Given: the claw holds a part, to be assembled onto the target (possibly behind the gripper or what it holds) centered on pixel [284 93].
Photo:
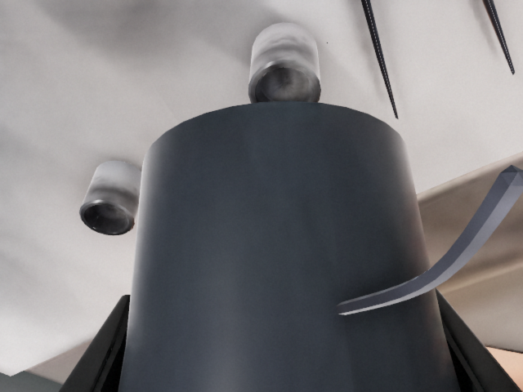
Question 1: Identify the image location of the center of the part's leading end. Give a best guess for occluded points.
(274, 173)

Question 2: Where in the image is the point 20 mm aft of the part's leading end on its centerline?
(279, 270)

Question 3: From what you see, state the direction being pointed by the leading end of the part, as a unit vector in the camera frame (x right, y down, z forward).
[-0.04, -0.92, 0.38]

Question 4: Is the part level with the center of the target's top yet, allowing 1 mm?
no

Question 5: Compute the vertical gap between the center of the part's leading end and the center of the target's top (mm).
27.7

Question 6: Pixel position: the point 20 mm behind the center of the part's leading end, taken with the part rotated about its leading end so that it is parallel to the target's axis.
(272, 253)

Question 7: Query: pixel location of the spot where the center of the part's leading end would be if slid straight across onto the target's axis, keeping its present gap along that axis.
(283, 171)

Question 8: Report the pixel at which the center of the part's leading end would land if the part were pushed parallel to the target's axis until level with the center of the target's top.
(276, 95)

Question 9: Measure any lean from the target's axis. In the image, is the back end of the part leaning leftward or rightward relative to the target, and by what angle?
Rightward, 4°

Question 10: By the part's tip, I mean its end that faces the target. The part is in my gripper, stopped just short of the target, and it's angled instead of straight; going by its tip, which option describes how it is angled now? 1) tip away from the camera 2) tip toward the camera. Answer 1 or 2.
2

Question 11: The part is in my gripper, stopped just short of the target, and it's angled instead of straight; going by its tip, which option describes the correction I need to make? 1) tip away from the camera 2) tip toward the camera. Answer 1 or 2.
1

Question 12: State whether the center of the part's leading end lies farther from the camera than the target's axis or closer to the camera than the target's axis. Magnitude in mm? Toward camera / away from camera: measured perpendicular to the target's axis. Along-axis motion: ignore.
0.5 mm farther
